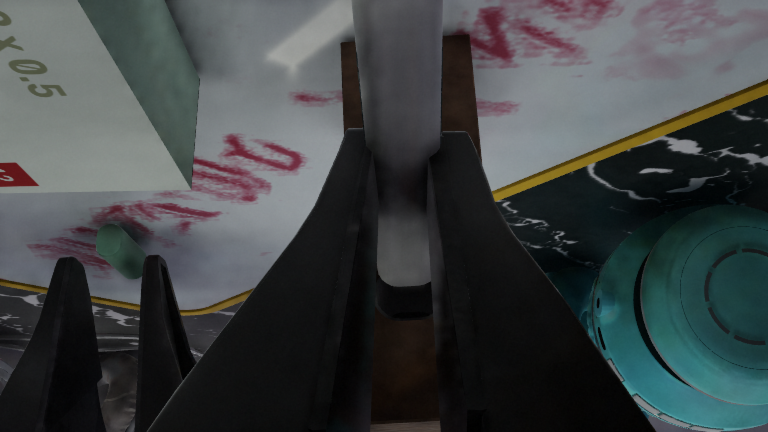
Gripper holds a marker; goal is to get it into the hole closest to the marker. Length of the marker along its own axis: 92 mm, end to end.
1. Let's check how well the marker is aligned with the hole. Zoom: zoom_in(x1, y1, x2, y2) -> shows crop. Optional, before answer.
zoom_in(280, 150, 500, 370)
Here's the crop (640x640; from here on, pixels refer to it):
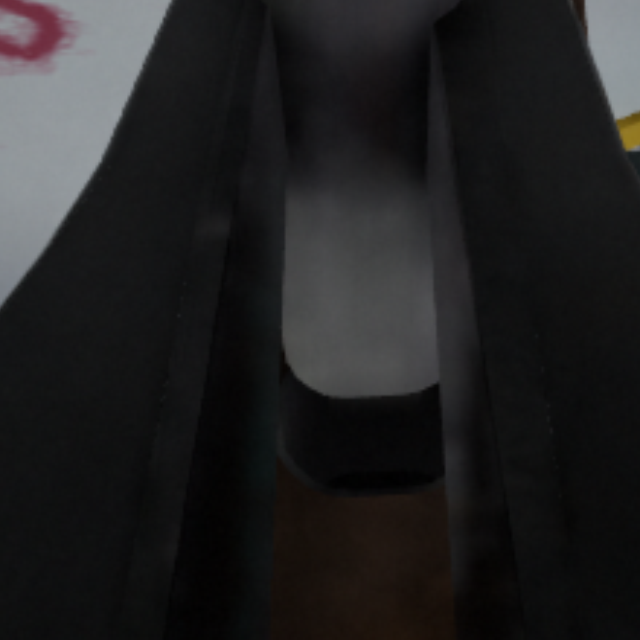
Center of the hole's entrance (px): (377, 417)
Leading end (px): (371, 345)
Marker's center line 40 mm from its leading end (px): (359, 31)
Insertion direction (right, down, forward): [0.04, 0.36, 0.93]
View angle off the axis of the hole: 16 degrees
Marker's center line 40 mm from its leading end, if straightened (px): (363, 145)
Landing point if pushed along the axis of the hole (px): (372, 350)

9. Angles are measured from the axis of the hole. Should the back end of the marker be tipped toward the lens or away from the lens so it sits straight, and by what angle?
Toward the lens, 12°

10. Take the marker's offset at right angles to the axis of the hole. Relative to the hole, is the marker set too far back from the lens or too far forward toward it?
Too far back from the lens, 5.3 mm.
